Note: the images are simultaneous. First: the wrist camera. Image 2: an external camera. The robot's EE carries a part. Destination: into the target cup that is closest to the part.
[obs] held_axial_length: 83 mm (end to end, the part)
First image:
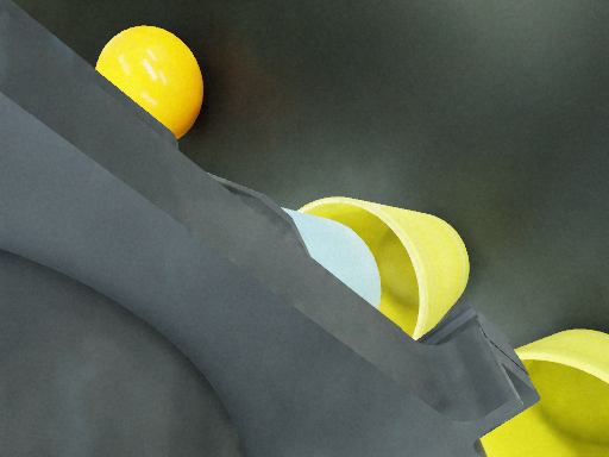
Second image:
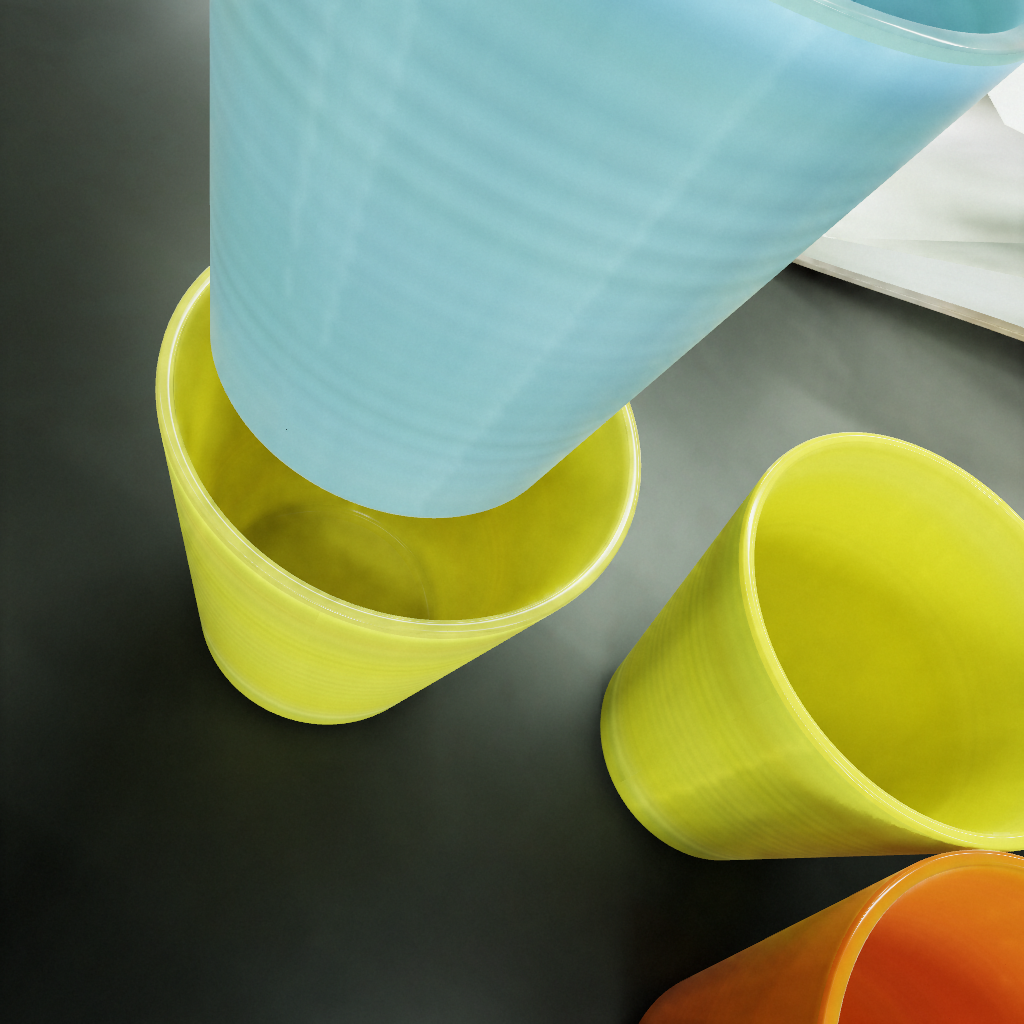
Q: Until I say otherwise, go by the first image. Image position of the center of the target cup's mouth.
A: (338, 290)
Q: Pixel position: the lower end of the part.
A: (321, 284)
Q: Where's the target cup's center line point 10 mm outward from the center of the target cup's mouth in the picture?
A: (324, 294)
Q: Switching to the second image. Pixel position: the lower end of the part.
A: (396, 367)
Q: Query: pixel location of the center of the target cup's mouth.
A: (420, 402)
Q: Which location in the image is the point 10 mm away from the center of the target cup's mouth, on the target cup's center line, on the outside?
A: (438, 363)
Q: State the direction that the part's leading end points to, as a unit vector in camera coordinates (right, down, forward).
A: [-0.40, 0.52, 0.76]
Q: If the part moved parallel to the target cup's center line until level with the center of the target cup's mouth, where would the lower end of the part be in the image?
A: (387, 387)
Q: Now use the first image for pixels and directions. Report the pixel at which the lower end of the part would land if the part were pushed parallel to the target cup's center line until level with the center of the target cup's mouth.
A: (328, 282)
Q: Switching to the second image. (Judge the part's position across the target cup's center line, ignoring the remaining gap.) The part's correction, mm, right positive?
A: 6 mm
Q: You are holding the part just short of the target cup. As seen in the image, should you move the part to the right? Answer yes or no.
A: Yes
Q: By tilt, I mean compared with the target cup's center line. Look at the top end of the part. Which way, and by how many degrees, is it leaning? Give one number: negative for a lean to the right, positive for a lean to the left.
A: -2°
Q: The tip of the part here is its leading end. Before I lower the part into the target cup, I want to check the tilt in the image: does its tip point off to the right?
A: No
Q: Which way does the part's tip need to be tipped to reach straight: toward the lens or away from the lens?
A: Away from the lens, by 4°.
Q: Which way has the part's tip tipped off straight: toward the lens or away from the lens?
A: Toward the lens, by 4°.
